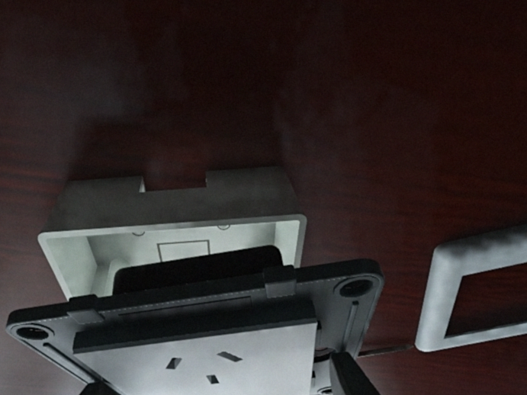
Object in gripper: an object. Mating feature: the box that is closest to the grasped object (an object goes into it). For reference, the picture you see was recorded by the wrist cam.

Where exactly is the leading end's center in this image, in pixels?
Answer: [211, 300]
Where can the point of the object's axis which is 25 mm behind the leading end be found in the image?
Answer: [215, 374]
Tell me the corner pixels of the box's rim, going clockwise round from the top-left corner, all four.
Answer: [43, 238], [300, 219], [280, 362], [108, 375]
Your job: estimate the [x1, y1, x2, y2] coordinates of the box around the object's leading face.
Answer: [113, 239, 283, 341]
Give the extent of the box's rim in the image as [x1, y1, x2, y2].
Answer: [43, 219, 300, 375]
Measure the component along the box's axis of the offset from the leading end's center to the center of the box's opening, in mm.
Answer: 17.8 mm
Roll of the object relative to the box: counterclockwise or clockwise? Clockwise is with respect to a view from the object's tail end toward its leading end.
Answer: counterclockwise
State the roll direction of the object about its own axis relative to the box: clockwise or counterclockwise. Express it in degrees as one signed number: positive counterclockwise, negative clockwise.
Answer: 8
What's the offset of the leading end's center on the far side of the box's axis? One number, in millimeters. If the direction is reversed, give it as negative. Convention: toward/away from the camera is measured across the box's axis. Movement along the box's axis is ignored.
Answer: -26.0
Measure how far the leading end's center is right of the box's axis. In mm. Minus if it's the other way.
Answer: 9.5
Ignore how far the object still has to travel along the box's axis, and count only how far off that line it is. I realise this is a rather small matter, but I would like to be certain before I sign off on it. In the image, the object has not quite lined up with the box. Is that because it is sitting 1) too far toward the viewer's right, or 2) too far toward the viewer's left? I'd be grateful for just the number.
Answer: 1
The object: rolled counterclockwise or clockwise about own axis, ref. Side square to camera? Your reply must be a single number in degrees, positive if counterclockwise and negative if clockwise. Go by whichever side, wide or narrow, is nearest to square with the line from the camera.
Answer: 9
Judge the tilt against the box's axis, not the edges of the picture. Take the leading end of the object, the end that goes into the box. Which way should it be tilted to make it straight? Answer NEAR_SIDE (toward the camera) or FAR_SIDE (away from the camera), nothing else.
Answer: FAR_SIDE
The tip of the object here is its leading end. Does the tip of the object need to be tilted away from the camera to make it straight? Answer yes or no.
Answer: yes
